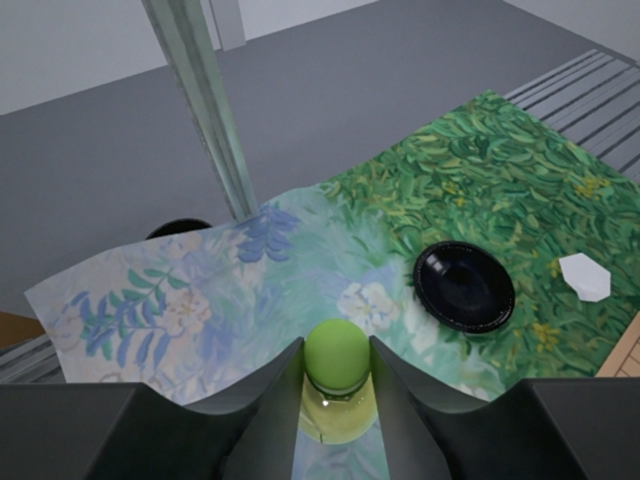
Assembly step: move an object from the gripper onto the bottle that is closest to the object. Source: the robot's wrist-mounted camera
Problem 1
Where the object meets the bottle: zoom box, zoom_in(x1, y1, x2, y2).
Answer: zoom_in(250, 280, 410, 440)
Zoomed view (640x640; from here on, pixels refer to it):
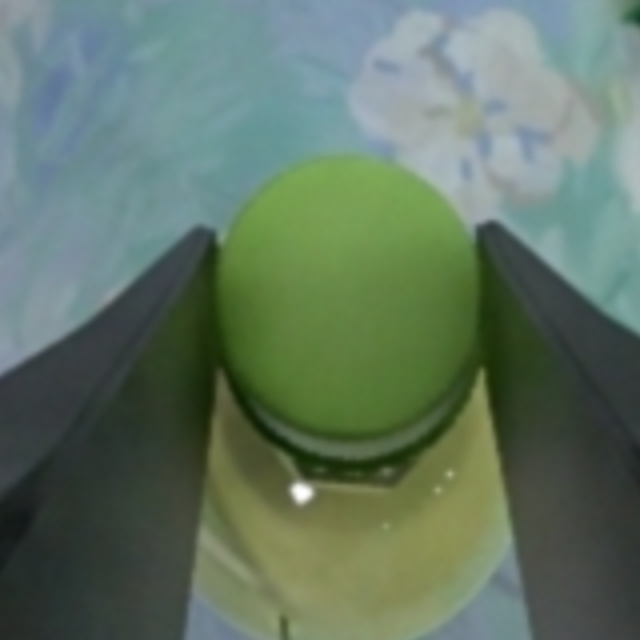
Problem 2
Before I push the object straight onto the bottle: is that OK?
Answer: Not yet. Swing the object's rear end 4° right, pivoting on its leading end. Move the object 4.9 mm toward the bottom of the picture. Then guide it straight on.
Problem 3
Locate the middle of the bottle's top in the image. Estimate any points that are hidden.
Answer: [353, 368]
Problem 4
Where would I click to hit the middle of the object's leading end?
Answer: [350, 320]
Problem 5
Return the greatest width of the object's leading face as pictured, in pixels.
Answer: 292 px
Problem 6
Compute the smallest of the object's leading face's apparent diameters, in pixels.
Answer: 269 px
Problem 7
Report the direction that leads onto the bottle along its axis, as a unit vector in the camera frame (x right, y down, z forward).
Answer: [-0.01, 0.51, 0.86]
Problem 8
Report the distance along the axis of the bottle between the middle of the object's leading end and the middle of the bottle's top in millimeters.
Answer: Hard to tell when looking along the axis: roughly 0 to 6 mm. A side view would help.
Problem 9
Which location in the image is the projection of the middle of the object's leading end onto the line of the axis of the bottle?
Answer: [355, 364]
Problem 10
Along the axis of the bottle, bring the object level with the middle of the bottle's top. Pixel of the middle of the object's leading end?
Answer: [348, 325]
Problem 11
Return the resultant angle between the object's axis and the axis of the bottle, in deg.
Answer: 4°
